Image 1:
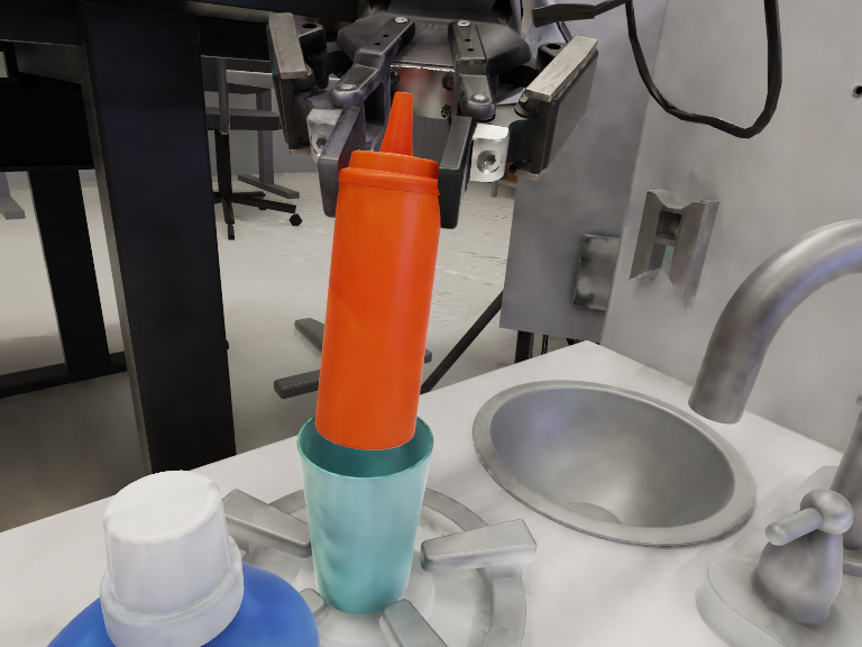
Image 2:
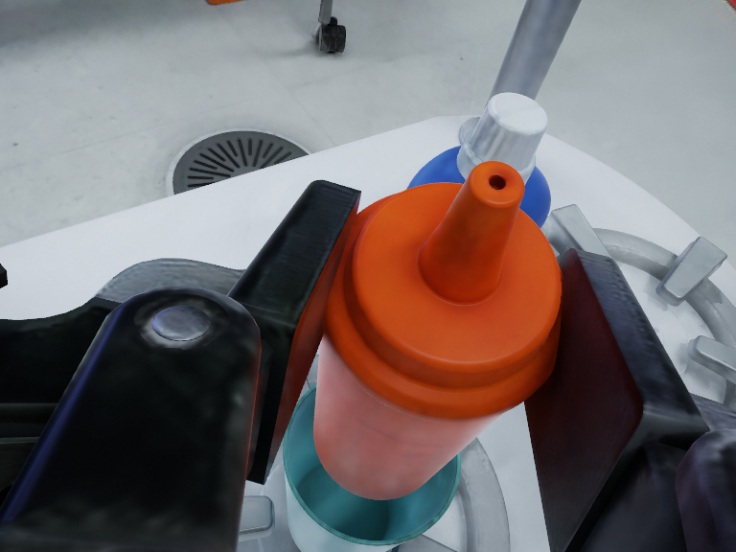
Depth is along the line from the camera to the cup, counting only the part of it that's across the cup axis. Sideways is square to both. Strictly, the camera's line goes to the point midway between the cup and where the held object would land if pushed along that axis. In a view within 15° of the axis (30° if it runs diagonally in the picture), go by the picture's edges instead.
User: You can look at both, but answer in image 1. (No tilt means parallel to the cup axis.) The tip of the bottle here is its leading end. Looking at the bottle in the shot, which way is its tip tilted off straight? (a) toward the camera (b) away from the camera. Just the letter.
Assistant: a
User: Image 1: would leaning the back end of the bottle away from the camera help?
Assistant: no
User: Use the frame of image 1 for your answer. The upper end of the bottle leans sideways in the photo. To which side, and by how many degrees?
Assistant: Right, 4°
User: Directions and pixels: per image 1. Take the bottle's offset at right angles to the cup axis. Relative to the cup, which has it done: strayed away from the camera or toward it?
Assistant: toward
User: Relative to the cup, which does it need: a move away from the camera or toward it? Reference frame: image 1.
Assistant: away
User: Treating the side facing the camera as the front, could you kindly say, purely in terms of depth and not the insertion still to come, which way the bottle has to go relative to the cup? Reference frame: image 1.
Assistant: Toward the back
